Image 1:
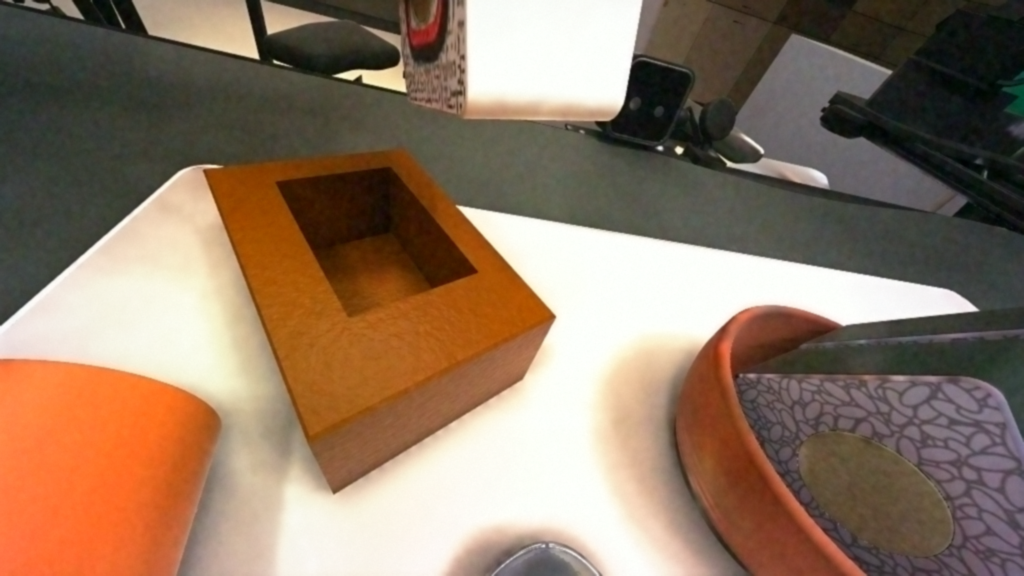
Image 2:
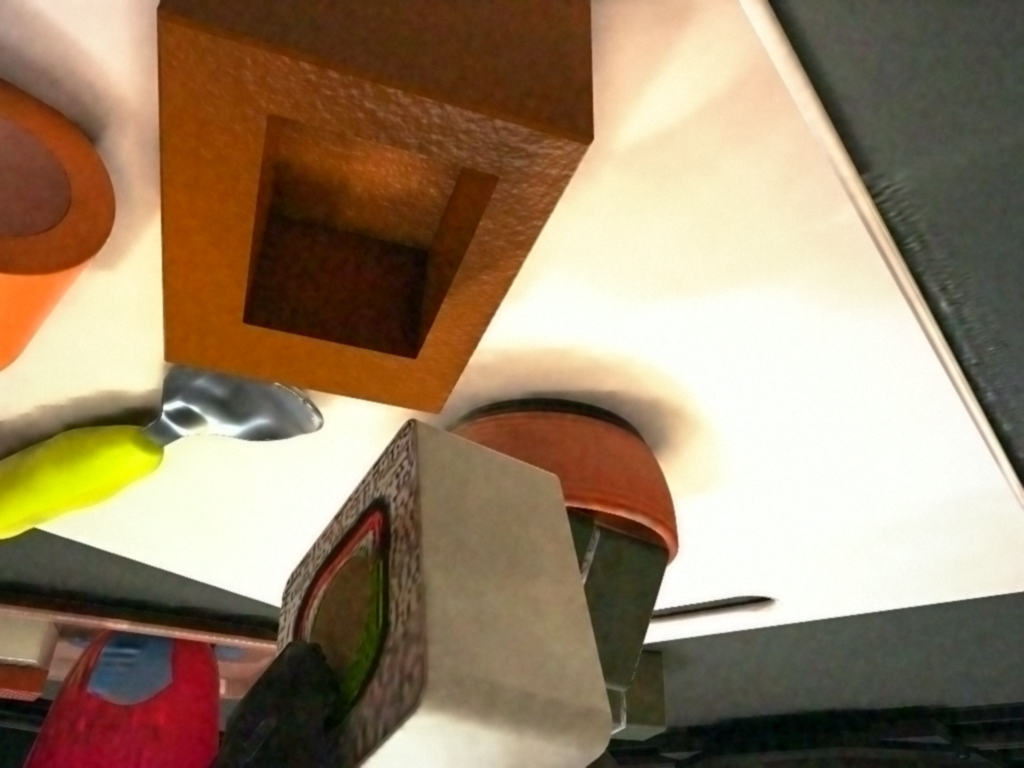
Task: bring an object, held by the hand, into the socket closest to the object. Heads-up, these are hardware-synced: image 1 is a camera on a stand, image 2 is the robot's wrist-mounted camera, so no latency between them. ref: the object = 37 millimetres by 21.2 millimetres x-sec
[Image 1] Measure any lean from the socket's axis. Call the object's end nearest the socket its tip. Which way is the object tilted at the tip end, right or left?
Right

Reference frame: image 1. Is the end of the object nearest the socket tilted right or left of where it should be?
right

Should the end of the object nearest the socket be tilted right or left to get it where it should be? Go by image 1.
left

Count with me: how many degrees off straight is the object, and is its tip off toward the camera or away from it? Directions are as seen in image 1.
19 degrees, toward the camera.

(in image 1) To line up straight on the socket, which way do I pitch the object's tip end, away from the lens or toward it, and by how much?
Away from the lens, 19°

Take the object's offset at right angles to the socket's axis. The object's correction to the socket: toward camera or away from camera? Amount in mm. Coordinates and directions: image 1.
Away from camera, 5.5 mm.

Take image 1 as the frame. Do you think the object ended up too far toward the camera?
Yes

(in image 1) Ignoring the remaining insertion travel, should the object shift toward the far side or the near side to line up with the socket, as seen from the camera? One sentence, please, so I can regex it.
It should shift toward the far side.

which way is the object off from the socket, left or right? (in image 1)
right
